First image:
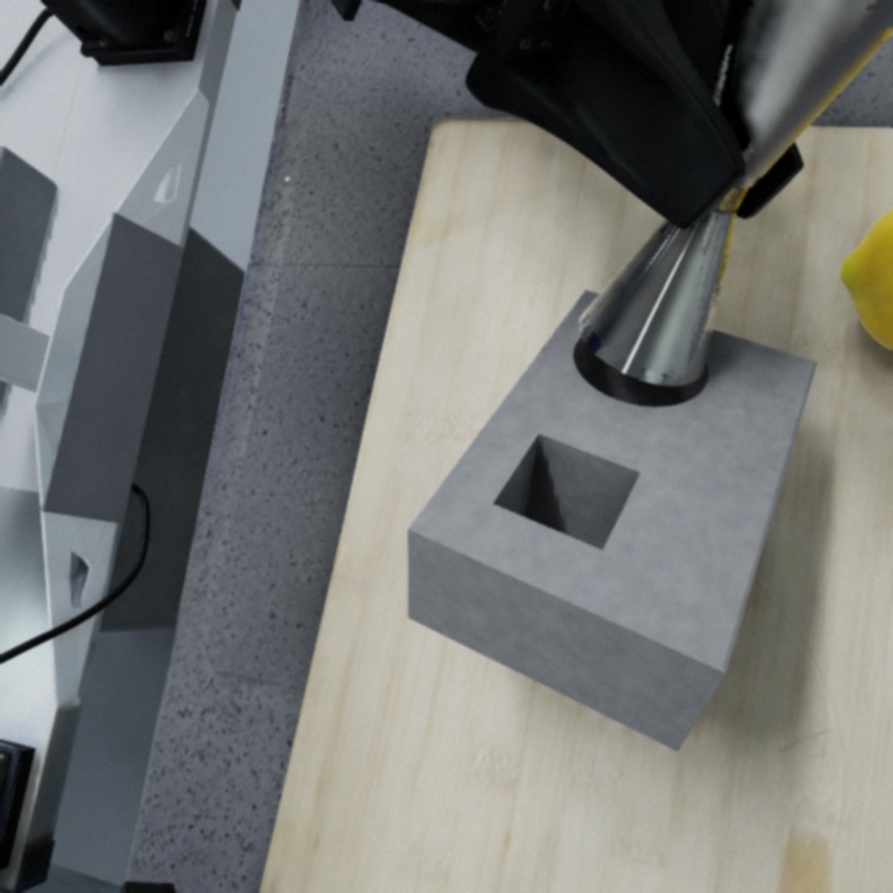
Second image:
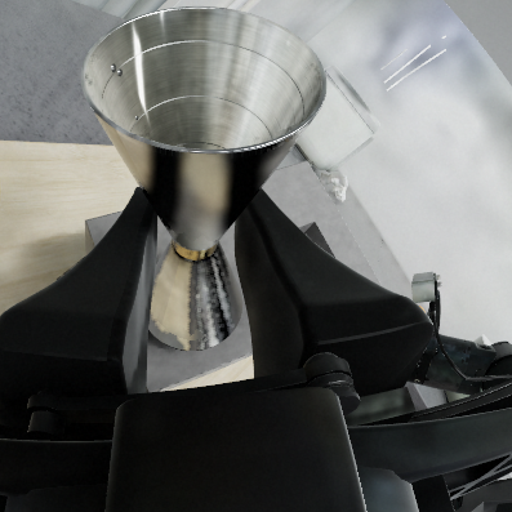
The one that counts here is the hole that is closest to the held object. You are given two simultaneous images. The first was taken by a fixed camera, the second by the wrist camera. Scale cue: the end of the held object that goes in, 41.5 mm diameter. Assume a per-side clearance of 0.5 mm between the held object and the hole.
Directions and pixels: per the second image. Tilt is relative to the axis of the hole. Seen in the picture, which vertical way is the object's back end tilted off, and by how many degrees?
Up, 6°

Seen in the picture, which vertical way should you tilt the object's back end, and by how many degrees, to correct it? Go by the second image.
Down, 6°

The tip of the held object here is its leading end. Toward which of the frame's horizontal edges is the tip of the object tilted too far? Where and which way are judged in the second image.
Toward the bottom edge

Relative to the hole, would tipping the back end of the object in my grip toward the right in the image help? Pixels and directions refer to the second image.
Yes

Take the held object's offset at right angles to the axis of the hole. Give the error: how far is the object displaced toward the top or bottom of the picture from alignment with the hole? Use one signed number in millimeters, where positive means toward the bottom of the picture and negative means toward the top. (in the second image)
+1.8 mm

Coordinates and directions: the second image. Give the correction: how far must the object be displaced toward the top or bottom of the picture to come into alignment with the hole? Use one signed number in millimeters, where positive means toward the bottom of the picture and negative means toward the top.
-1.8 mm
